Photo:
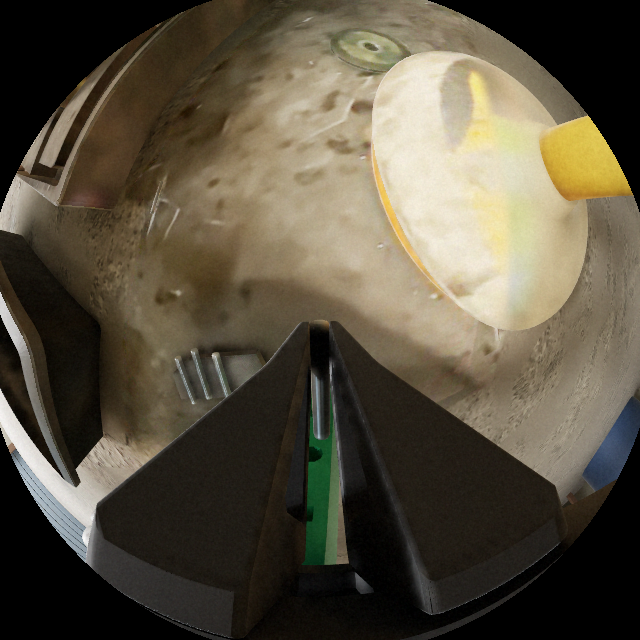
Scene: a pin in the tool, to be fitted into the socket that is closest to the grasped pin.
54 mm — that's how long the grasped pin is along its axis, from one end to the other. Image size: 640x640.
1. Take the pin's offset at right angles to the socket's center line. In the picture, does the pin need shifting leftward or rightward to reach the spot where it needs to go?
It needs shifting leftward.
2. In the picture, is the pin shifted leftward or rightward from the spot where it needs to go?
It's shifted rightward.
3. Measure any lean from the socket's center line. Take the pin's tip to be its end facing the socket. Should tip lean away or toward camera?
toward
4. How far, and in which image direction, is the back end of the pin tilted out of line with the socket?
6.1° to the right
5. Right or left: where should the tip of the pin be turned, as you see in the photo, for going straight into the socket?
right
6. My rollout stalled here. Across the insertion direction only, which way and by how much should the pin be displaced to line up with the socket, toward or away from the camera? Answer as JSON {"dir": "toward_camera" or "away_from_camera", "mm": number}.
{"dir": "away_from_camera", "mm": 9.1}
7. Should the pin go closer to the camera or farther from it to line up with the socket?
Farther
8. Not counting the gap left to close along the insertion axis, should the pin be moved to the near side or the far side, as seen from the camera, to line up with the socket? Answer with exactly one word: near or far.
far
